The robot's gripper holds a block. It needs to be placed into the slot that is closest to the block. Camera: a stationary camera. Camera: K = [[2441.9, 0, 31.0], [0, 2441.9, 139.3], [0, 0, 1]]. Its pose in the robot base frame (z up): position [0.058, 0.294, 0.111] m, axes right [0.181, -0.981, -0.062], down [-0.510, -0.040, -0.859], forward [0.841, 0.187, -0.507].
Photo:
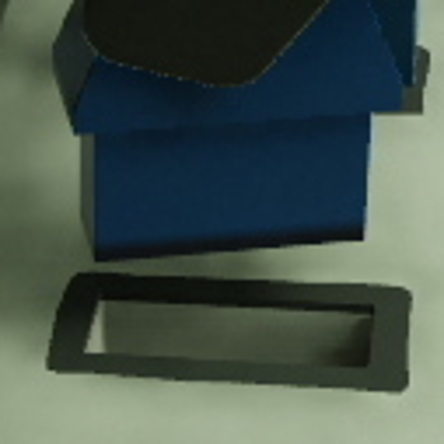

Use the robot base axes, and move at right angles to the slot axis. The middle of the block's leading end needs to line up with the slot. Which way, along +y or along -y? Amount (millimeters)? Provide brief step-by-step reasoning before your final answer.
Move right ≈ 0.4 mm, along [0.13, -0.99, 0.00]
Move farther from the camera ≈ -1.8 mm, along [0.99, 0.13, 0.00]
y: 0.4 × -0.99 + -1.8 × 0.13 = -0.6 mm
Answer: 0.6 mm -y
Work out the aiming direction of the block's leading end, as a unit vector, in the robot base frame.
[-0.06, 0.04, -1.00]
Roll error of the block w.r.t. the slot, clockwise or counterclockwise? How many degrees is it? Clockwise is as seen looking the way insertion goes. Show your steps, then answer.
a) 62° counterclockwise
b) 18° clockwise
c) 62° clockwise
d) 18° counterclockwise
Across its leading end, its midline runs from (86, 238) to (353, 216)
Matched to the slot, that would run from (87, 217) to (357, 238)
So it's rolled about 18° counterclockwise
Answer: d
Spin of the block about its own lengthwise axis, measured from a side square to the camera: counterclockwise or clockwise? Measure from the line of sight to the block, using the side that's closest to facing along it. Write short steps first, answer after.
Across its leading end, its midline runs from (86, 238) to (353, 216)
Square to the camera, that would run from (85, 224) to (357, 231)
So it's rolled about 12° counterclockwise
Answer: counterclockwise
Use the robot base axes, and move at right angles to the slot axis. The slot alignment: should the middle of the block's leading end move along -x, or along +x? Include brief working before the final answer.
Move right ≈ 0.4 mm, along [0.13, -0.99, 0.00]
Move farther from the camera ≈ -1.8 mm, along [0.99, 0.13, 0.00]
x: 0.4 × 0.13 + -1.8 × 0.99 = -1.7 mm
Answer: -x
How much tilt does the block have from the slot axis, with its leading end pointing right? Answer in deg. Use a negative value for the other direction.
-2
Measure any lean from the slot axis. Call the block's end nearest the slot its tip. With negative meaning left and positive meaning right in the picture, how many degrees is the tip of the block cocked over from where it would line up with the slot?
-2°
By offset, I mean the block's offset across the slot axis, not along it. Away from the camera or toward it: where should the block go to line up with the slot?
Toward it
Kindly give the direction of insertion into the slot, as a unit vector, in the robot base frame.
[0.00, 0.00, -1.00]
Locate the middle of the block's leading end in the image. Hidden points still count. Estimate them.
(220, 227)
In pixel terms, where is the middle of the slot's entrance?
(229, 328)
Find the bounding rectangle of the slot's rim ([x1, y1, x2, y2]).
[80, 290, 376, 369]
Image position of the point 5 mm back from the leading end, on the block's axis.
(222, 161)
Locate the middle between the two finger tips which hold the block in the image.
(185, 33)
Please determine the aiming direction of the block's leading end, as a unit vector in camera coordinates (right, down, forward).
[0.02, 0.89, 0.47]
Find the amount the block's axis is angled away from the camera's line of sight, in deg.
60
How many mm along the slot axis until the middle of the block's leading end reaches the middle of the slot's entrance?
7.0 mm
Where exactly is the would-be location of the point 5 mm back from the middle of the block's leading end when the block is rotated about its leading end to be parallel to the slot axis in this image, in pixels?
(219, 163)
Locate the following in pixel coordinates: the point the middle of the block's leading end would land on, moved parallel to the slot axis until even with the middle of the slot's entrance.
(223, 313)
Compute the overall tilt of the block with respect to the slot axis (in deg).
4
